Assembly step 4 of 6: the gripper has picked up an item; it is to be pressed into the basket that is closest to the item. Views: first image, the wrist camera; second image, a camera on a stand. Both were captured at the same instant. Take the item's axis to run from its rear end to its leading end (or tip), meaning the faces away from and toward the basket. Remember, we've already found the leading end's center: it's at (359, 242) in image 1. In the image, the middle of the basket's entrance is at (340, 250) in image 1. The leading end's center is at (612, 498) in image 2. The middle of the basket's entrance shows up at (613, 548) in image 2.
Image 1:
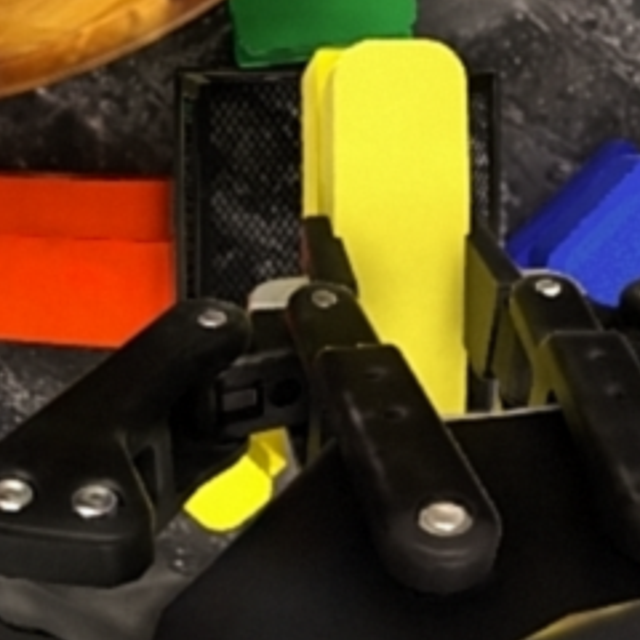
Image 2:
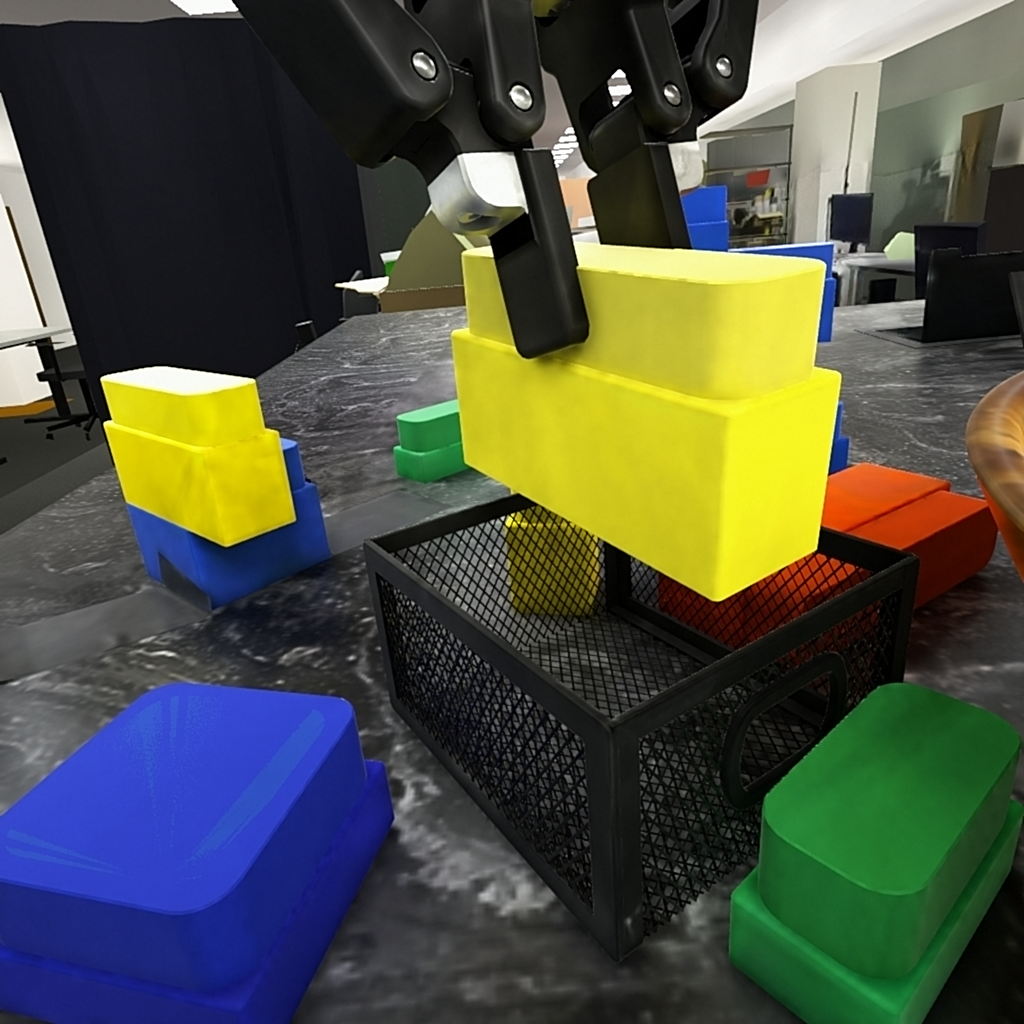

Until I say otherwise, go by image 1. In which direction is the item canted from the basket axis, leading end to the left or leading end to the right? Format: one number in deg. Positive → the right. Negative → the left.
-2
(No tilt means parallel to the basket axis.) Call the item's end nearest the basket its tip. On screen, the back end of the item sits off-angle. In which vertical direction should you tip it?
Down
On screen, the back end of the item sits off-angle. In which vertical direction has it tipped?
Up
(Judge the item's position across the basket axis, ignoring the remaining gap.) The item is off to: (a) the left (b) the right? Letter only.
b
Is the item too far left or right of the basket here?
right
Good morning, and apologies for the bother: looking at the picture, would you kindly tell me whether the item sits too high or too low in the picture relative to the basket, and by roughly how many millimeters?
Too high, by 4.6 mm
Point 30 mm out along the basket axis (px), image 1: (351, 268)
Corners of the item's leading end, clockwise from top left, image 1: (302, 72), (412, 73), (412, 404), (302, 409)
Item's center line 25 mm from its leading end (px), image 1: (375, 250)
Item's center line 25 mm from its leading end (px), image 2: (611, 403)
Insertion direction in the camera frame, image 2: [0.08, 0.92, 0.37]
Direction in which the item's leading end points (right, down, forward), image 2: [0.07, 0.89, 0.45]
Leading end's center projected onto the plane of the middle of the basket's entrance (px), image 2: (614, 558)
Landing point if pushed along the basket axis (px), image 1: (353, 234)
